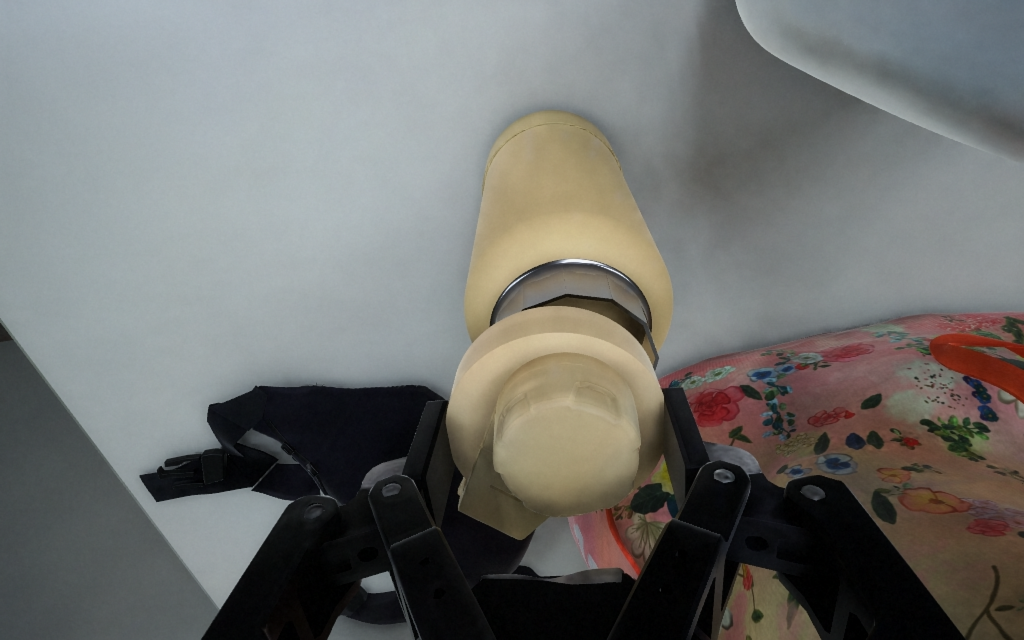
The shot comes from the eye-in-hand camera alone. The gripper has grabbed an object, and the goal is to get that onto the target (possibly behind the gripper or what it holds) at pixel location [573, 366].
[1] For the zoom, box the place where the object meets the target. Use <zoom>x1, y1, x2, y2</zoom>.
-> <zoom>360, 190, 800, 630</zoom>
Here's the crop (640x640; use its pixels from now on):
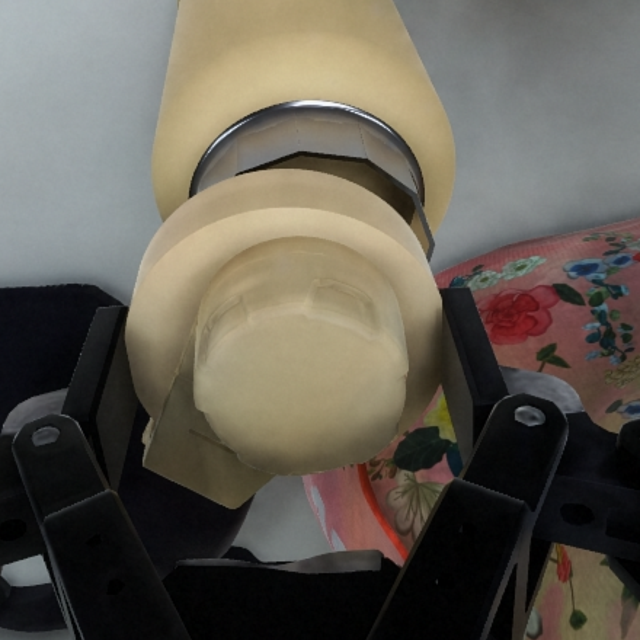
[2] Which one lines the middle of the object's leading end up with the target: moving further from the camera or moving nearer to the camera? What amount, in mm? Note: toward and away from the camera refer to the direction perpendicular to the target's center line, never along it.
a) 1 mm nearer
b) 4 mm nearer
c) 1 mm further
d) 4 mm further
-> d
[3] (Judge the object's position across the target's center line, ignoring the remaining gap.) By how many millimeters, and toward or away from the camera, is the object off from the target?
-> 4 mm toward the camera.
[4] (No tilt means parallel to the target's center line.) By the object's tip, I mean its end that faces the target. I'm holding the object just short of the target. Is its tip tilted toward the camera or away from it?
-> Away from the camera.
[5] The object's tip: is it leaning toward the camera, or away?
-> away
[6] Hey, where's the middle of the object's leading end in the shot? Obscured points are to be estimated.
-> (282, 303)
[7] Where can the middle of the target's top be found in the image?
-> (311, 257)
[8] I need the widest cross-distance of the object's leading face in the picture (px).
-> 295
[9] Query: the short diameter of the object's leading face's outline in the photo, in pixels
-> 251
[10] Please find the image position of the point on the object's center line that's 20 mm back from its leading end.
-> (284, 354)
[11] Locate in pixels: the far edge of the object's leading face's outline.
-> (293, 419)
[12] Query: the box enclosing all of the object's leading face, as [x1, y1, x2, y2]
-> [135, 167, 430, 419]
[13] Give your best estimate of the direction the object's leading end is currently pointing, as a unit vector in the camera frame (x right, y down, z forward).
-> [0.04, -0.42, 0.91]
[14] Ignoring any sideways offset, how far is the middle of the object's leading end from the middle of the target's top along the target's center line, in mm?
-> 22 mm
